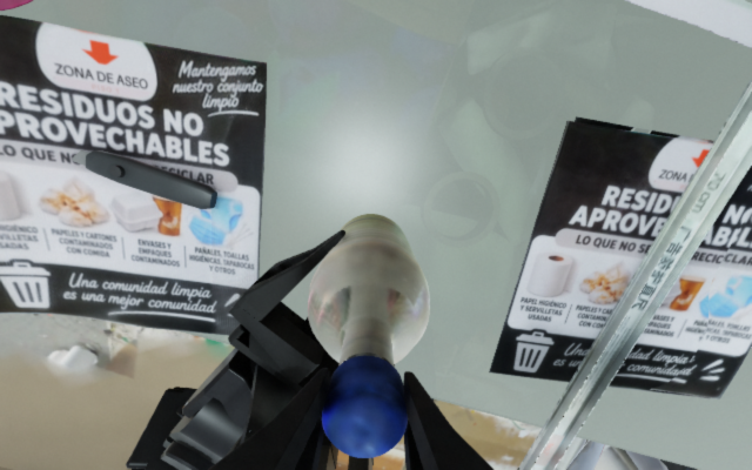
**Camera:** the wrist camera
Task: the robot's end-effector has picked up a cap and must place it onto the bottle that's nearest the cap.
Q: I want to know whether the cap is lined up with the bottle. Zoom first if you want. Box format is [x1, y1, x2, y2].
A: [280, 320, 430, 470]
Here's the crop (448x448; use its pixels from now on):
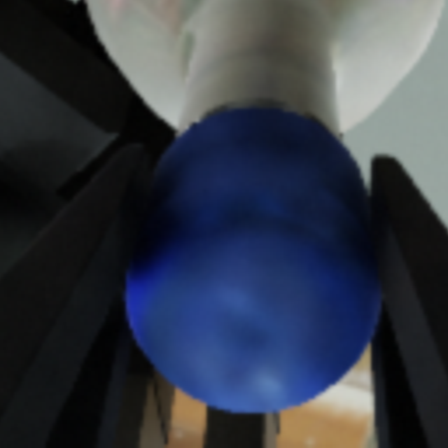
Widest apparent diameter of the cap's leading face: 220 px
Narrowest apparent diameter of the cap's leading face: 197 px
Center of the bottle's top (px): (257, 172)

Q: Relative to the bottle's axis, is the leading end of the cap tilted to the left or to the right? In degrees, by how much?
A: Right, 0.9°
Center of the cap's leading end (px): (258, 207)

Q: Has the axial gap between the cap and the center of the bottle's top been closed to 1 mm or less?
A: No
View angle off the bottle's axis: 44.1°

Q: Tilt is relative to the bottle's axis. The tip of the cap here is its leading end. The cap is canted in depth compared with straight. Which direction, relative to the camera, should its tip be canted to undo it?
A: Toward the camera

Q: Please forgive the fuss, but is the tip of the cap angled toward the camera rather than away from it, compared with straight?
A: No
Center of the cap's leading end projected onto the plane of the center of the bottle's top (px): (260, 159)

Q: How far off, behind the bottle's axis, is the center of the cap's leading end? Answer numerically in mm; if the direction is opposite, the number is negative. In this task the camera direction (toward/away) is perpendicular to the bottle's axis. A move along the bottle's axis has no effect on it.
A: -2
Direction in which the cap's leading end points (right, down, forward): [0.01, -0.15, 0.99]
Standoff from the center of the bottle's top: 8 mm
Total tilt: 6.0°
